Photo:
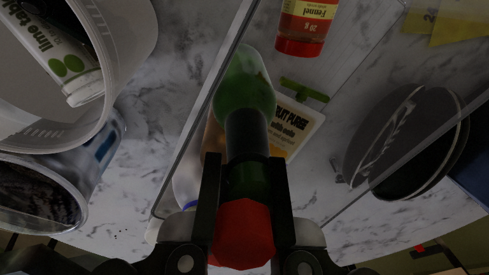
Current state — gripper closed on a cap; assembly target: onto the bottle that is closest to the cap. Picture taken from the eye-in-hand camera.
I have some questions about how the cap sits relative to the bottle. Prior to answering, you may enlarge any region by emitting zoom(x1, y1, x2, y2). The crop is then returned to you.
zoom(190, 140, 310, 260)
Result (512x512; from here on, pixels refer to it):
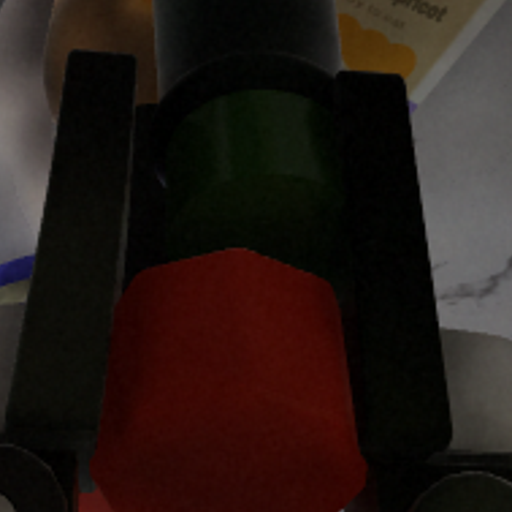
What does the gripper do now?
Swing the cap's tail end 6° farther from the camera, pivoting on its leading end. Move the cap 5 mm right and 5 mm closer to the camera. Then slide it straight on.
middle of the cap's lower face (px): (224, 339)
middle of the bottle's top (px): (265, 243)
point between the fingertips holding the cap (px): (230, 109)
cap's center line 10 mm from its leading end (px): (227, 433)
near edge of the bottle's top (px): (263, 173)
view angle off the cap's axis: 50°
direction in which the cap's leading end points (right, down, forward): [-0.03, -0.48, 0.87]
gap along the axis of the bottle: 7 mm
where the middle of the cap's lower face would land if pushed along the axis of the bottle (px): (222, 277)
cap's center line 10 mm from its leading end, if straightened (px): (228, 440)
